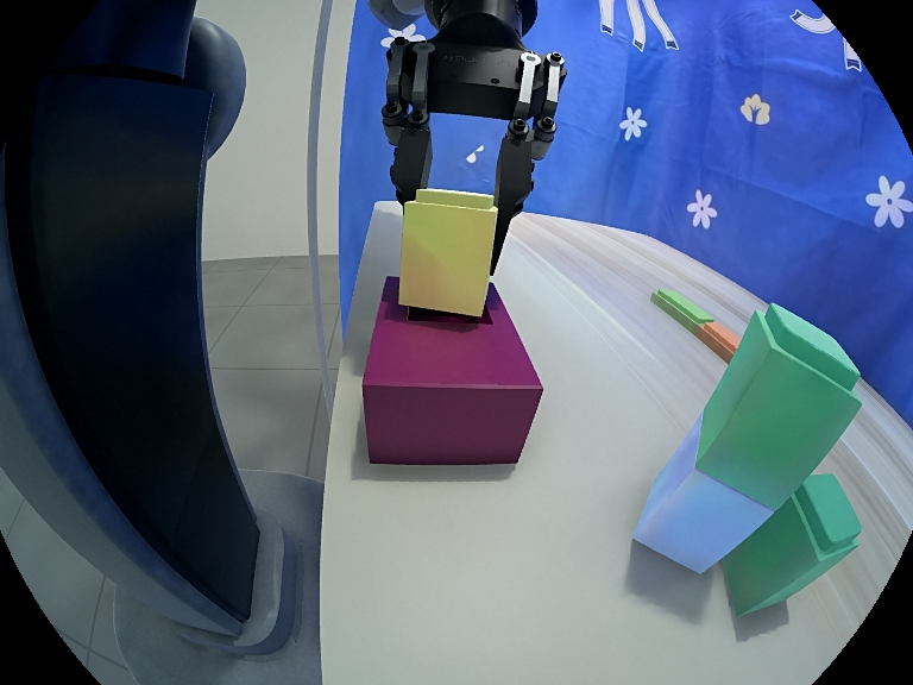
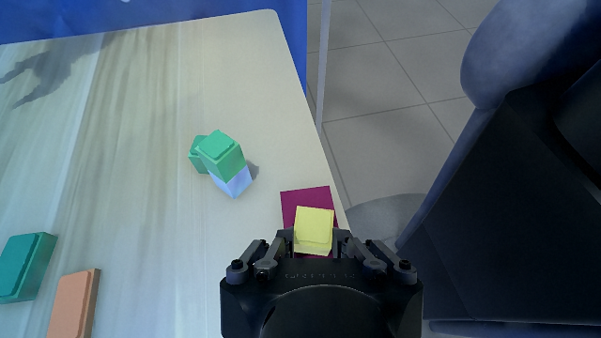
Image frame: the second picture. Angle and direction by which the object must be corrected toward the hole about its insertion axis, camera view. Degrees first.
15° counterclockwise

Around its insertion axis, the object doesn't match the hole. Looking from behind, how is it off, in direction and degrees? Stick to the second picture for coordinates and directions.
Clockwise by 15°

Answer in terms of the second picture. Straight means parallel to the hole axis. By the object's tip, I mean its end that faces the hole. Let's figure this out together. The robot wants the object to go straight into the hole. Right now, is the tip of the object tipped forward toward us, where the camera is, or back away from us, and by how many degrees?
Back away from us, 5 degrees.

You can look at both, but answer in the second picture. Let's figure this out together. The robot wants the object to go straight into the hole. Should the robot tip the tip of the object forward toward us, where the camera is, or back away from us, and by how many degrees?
Forward toward us, 5 degrees.

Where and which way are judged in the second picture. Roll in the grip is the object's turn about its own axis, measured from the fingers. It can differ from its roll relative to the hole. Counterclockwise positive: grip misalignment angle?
-7°

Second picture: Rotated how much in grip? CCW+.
-7°
